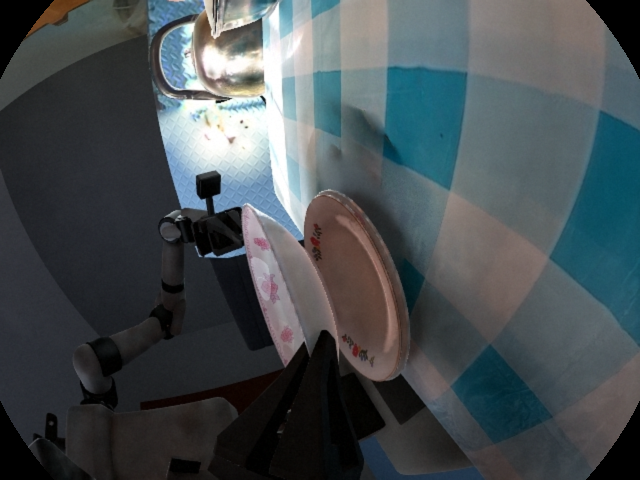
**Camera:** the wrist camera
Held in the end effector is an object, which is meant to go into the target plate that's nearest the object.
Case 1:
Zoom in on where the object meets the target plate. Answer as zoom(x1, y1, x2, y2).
zoom(190, 130, 480, 420)
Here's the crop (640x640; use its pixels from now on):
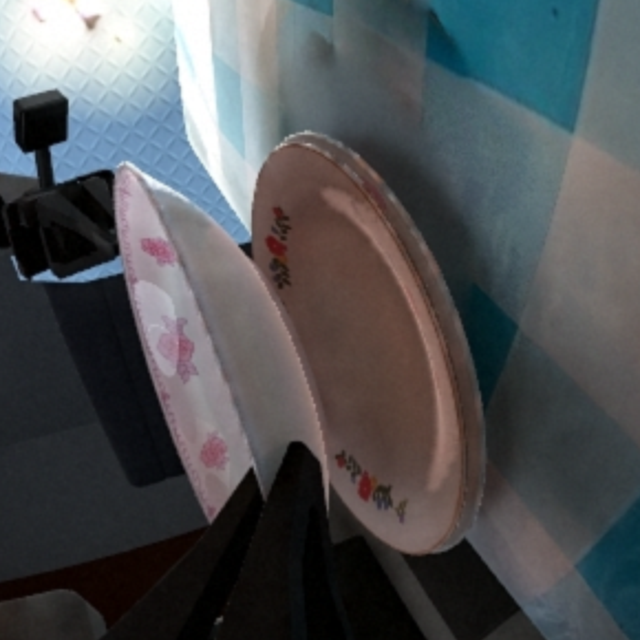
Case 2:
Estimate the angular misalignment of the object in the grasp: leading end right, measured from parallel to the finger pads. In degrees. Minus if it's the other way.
45
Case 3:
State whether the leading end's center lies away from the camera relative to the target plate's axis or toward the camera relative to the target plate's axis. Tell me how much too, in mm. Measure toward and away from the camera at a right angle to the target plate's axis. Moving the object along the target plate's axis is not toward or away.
Unclear from this view: somewhere between 6.0 mm toward and 5.0 mm away. I'd look again from closer, or from another side.
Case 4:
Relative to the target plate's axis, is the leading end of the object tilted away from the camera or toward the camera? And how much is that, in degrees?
away, 4°
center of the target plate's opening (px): (331, 354)
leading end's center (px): (264, 375)
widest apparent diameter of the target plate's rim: 406 px
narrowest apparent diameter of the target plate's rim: 150 px
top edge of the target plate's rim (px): (267, 173)
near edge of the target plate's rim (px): (427, 319)
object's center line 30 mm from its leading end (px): (191, 400)
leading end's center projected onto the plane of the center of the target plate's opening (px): (330, 352)
